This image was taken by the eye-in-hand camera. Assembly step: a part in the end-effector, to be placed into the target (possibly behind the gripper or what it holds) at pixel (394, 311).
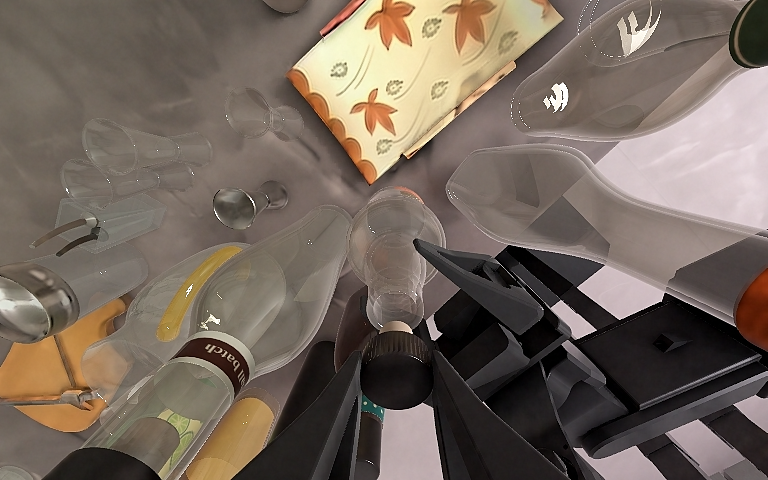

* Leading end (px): (395, 333)
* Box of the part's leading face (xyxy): [379, 319, 412, 346]
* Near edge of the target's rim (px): (394, 291)
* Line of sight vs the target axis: 33.9°
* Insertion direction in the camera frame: [0.04, -0.32, 0.95]
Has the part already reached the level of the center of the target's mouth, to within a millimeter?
No
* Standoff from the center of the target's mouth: 14.7 mm
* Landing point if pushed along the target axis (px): (395, 314)
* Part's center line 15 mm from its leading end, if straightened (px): (395, 357)
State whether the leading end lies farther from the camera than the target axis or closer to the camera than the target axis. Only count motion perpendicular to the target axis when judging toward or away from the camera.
Farther
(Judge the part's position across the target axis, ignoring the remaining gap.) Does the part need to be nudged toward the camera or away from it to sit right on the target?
Toward it
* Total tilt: 1.0°
